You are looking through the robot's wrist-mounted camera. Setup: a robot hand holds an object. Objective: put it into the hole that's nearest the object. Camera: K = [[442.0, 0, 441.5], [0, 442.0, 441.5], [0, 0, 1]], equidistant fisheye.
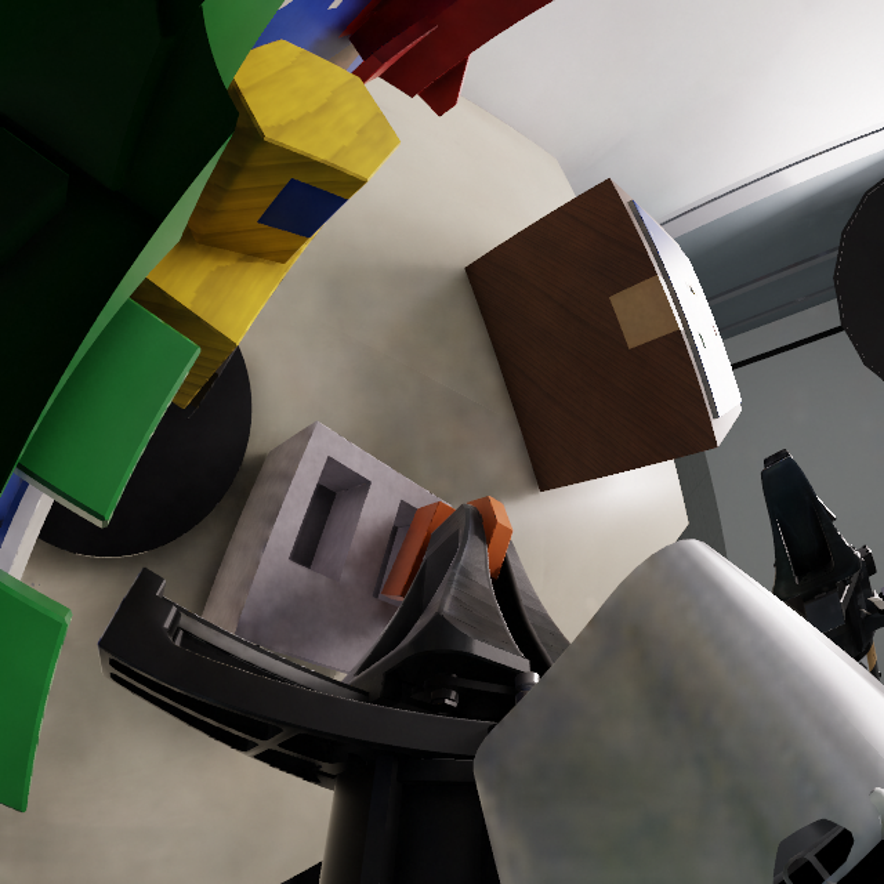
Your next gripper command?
Tilt the object's rear end 15.3 deg farther from the camera, pivoting on its leading end. Roll it 4.8 deg counterclockwise, as seen from its rear end. Move the object 1.8 mm up in the image and 1.6 mm closer to the camera. Then push it straight in.
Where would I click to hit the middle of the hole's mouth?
[407, 556]
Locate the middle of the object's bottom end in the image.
[417, 559]
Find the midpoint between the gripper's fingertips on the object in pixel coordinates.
[468, 530]
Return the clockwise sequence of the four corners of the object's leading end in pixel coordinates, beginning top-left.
[417, 508], [451, 527], [417, 611], [380, 593]
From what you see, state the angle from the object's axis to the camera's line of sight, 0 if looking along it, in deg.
24.3
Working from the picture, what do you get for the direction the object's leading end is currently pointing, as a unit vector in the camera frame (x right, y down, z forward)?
[-0.46, 0.28, 0.85]
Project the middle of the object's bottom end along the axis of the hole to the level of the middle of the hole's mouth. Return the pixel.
[410, 559]
